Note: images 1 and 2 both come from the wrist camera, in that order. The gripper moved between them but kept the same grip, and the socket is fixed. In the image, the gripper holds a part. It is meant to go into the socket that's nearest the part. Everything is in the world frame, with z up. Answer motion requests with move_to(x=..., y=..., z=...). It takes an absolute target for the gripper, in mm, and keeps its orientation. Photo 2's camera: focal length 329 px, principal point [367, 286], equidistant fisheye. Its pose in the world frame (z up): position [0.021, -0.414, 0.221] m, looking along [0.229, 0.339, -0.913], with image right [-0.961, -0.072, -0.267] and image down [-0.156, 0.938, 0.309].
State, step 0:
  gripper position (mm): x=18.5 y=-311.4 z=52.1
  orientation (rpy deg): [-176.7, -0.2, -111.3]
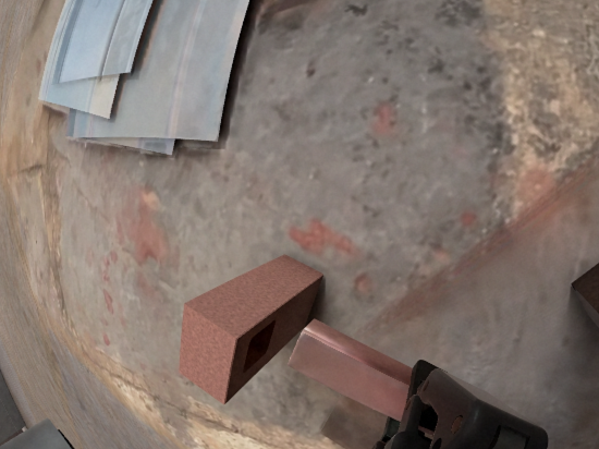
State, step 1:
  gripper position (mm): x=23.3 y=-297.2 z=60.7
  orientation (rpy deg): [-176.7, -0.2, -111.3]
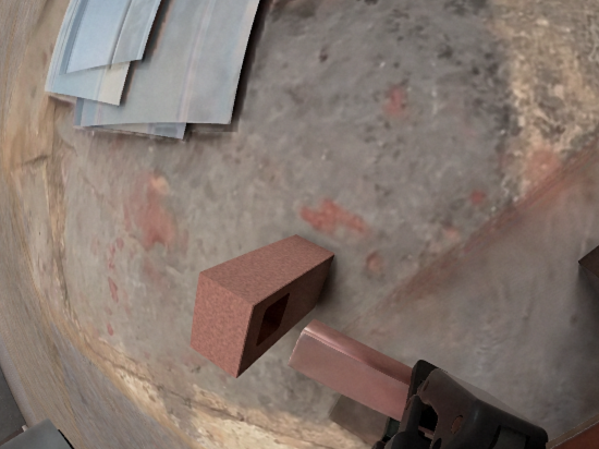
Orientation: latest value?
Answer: [-176.7, -0.2, -111.3]
